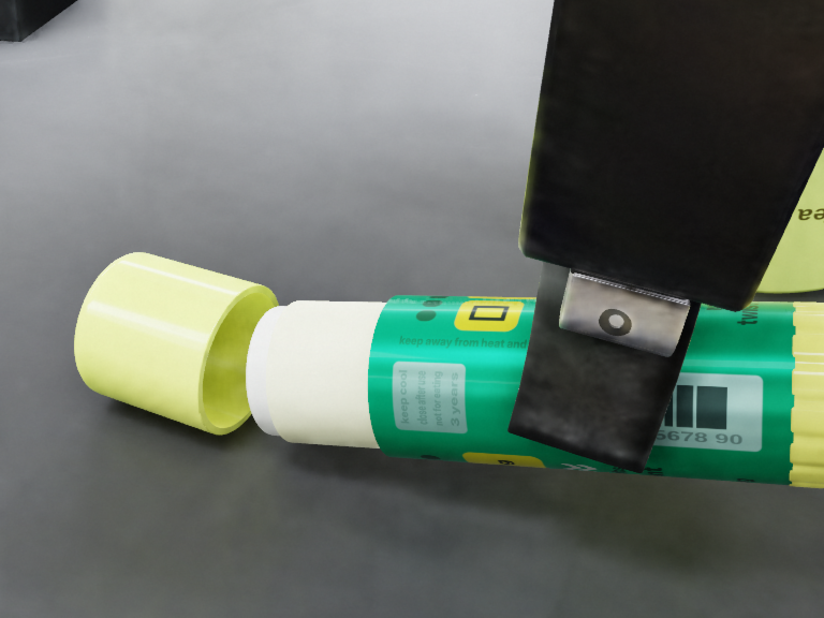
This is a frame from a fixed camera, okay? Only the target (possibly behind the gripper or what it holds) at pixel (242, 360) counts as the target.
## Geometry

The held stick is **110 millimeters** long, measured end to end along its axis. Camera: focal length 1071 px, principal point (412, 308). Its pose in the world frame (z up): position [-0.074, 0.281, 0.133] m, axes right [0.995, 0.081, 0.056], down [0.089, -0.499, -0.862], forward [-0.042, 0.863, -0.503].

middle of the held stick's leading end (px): (274, 370)
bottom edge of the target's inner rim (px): (220, 428)
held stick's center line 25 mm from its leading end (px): (396, 375)
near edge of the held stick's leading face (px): (244, 361)
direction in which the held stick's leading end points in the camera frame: [-0.94, -0.02, 0.33]
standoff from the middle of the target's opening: 0.85 cm
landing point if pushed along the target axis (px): (236, 358)
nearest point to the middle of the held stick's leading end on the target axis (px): (280, 372)
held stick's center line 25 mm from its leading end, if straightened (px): (392, 407)
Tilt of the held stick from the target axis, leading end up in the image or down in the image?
down
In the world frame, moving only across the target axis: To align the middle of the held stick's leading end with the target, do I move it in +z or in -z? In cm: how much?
0.16 cm -z
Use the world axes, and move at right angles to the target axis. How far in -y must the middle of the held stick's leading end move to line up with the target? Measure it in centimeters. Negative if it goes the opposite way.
-0.19
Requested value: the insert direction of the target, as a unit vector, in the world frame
[-0.94, 0.34, 0.00]
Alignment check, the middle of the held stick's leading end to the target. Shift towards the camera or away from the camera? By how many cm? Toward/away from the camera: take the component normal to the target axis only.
0.25 cm away
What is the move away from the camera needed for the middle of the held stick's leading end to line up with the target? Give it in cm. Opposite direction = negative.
0.25
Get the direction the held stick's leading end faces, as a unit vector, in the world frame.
[-0.96, 0.22, -0.20]
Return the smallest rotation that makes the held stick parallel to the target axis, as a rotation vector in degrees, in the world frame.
[4, 11, -7]
